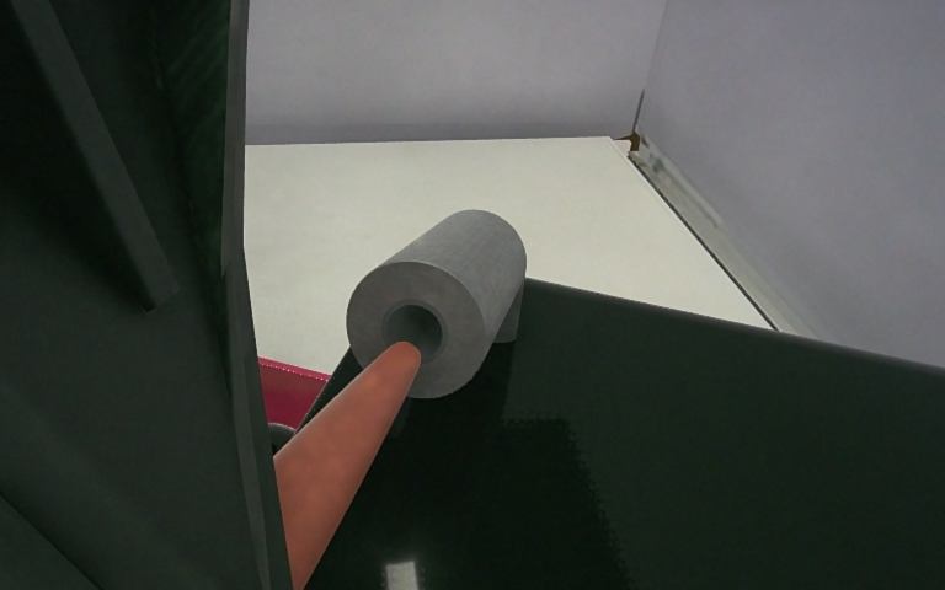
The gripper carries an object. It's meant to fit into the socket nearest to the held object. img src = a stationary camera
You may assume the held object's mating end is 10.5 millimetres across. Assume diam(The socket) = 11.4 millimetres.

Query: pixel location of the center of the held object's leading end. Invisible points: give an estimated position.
(406, 355)
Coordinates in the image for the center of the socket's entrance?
(414, 332)
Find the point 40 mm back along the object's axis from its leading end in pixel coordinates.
(309, 482)
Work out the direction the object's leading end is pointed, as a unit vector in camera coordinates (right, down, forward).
[0.20, -0.30, 0.93]
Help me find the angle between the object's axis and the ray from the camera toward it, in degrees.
29 degrees
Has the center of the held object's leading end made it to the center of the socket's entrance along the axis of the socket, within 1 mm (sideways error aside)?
no
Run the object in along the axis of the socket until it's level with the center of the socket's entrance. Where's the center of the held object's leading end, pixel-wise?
(421, 336)
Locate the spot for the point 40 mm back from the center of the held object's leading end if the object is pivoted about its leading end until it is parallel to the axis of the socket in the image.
(304, 481)
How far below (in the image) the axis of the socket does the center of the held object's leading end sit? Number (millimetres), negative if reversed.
0.7
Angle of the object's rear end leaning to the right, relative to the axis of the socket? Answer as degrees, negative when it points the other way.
1
